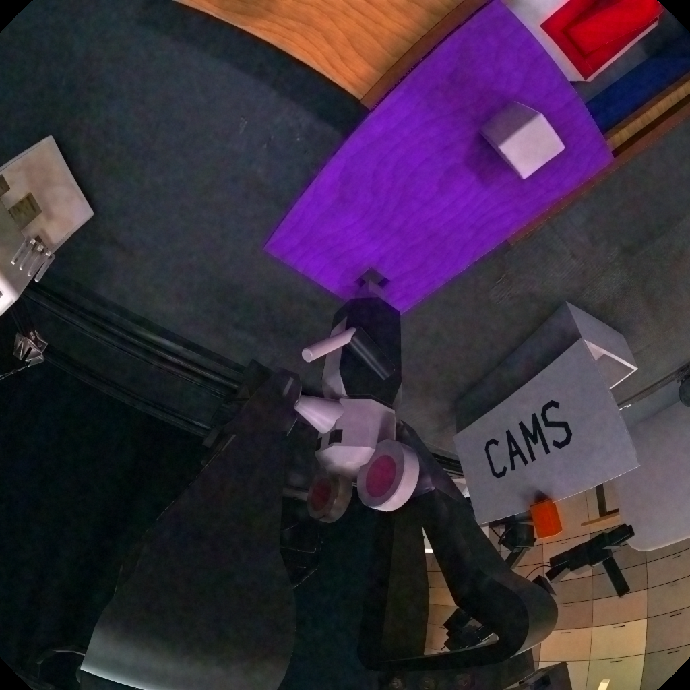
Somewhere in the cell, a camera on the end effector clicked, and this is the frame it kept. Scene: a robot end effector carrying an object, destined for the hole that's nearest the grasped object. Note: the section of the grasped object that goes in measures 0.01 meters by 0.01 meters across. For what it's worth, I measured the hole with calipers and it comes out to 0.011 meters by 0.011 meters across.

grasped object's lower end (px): (370, 287)
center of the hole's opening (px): (371, 281)
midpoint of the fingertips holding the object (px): (340, 402)
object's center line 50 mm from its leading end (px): (363, 373)
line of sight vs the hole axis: 39.4°
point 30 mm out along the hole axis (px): (367, 330)
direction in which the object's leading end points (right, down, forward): [0.11, -0.72, 0.68]
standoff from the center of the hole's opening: 0.17 cm
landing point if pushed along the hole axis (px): (371, 285)
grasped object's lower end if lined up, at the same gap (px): (371, 284)
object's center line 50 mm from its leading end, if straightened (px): (362, 379)
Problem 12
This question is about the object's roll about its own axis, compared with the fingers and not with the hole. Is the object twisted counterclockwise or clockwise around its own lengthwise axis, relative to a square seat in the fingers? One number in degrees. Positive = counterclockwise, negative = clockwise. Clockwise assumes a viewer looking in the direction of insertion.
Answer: -0.5
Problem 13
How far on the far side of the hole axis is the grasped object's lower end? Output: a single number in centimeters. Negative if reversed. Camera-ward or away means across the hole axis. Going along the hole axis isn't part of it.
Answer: 0.21
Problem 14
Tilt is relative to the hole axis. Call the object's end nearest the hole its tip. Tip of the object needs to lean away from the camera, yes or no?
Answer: No
